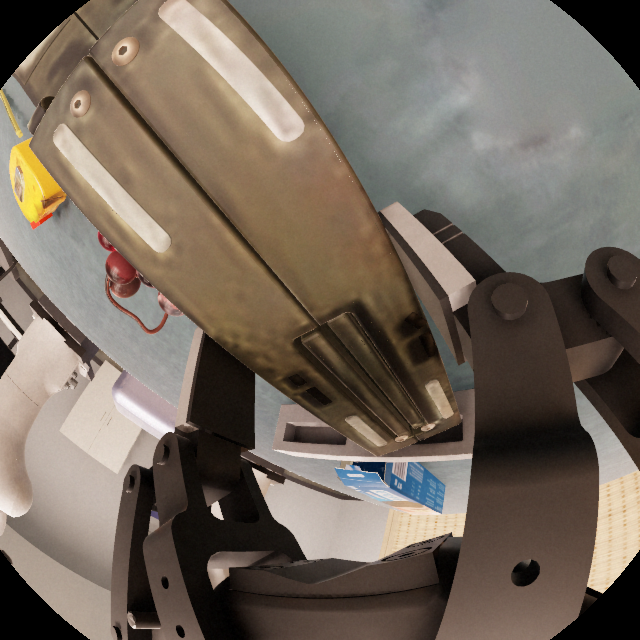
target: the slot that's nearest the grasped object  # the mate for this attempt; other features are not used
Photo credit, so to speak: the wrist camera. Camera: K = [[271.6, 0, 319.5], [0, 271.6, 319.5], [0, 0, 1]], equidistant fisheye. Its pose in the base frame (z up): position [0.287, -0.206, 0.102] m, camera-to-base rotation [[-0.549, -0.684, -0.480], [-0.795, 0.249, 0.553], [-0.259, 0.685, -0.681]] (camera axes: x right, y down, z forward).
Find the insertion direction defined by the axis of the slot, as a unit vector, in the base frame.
[-0.98, 0.07, -0.21]
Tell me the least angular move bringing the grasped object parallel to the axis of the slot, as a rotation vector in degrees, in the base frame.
[0, -5, 0]
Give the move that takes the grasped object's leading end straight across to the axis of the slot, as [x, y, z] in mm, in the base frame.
[0.0, -0.3, 0.0]
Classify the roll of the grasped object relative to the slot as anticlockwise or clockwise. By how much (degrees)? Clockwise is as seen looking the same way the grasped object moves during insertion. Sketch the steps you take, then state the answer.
Across its leading end, its midline runs from (374,446) to (457,411)
Matched to the slot, that would run from (374,432) to (460,426)
So it's rolled about 20° anticlockwise
So: Anticlockwise, 20°
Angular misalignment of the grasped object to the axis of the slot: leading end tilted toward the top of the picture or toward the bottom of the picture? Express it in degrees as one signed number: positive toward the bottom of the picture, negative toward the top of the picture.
5
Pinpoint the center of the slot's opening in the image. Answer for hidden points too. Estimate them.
(417,431)
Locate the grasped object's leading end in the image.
(415,430)
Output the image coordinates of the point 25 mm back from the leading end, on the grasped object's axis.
(404,416)
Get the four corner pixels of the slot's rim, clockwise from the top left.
(376,421), (462,414), (462,441), (374,445)
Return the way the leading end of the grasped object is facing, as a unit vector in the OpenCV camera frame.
[0.52, 0.62, 0.59]
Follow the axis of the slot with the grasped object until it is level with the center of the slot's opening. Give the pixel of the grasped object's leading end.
(417,431)
